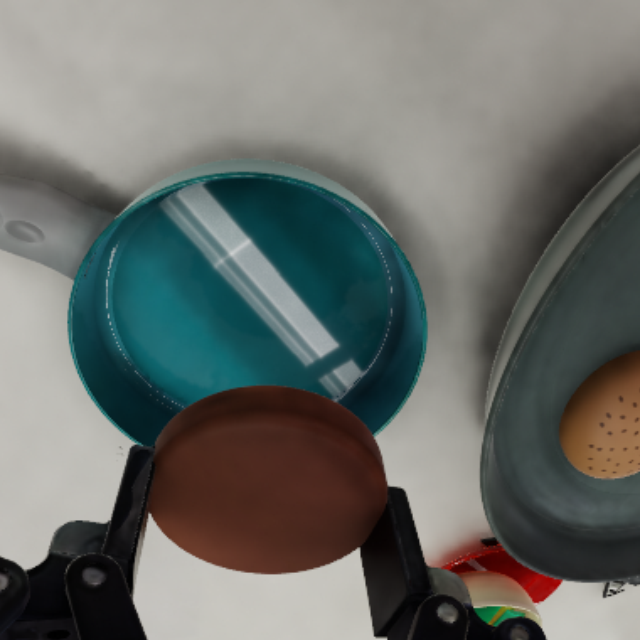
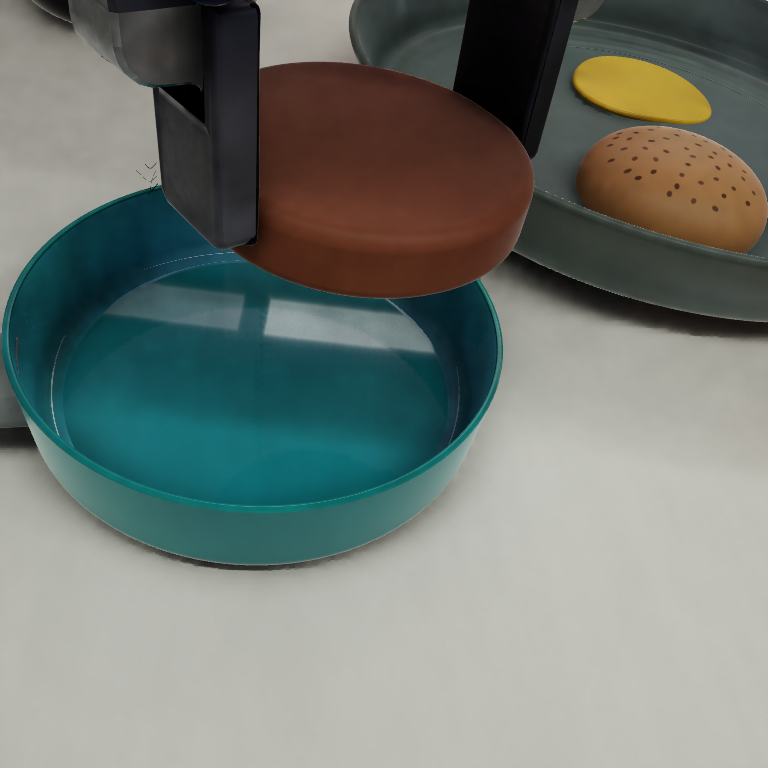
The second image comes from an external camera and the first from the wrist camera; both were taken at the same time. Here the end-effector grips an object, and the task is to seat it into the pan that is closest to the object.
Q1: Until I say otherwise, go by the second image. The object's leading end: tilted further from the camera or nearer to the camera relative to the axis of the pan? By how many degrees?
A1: 0°
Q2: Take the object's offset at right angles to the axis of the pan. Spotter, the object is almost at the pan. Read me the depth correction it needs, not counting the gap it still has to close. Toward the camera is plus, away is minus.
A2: -4.4 mm
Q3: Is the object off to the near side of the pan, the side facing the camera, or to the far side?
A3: near
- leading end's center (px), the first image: (268, 473)
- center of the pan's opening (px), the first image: (244, 353)
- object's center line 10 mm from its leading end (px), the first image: (267, 501)
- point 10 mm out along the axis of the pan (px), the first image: (243, 372)
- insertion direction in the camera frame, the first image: [0.04, -0.59, 0.81]
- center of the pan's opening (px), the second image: (266, 307)
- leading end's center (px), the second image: (358, 197)
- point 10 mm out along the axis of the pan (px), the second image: (267, 274)
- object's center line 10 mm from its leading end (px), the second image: (364, 152)
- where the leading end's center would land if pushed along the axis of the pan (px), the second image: (340, 327)
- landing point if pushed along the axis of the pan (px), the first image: (270, 394)
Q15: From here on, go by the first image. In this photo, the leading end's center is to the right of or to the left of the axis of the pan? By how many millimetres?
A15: 8.7 mm right
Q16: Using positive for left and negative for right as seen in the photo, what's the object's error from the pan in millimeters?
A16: -8.7 mm
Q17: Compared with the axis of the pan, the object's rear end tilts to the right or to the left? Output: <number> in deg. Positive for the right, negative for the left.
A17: 0
